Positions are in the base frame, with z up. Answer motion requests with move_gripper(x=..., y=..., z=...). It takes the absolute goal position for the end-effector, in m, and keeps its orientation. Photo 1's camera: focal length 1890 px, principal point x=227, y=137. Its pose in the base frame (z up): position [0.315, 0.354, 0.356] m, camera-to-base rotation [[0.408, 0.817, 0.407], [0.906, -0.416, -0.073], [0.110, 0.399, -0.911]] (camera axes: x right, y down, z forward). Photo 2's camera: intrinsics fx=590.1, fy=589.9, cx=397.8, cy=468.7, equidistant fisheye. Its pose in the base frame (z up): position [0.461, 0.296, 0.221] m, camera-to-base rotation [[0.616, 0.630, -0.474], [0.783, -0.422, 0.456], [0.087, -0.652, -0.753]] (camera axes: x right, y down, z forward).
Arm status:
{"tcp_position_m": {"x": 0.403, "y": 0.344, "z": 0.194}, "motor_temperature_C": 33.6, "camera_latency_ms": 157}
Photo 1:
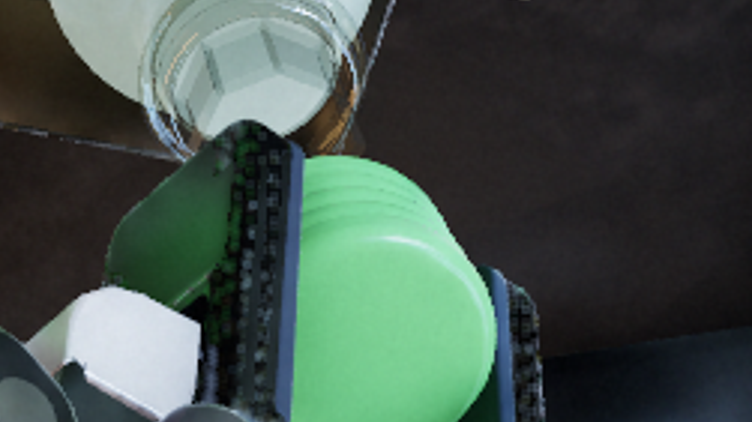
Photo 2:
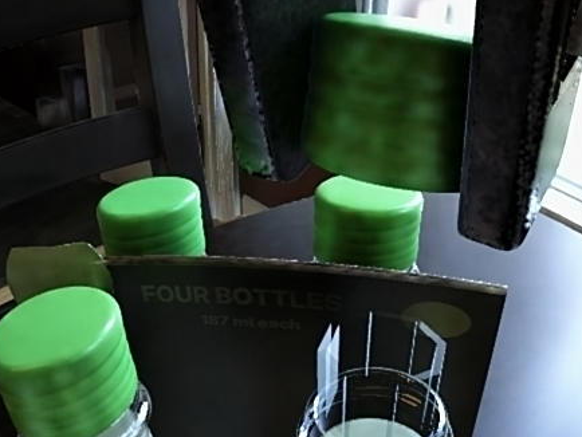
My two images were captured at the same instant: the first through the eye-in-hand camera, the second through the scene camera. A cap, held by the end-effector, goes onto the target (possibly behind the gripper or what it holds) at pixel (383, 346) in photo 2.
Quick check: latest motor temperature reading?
33.6 C

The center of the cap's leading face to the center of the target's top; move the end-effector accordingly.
move_gripper(x=0.403, y=0.344, z=0.163)

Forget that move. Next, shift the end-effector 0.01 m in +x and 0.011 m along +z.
move_gripper(x=0.413, y=0.344, z=0.205)
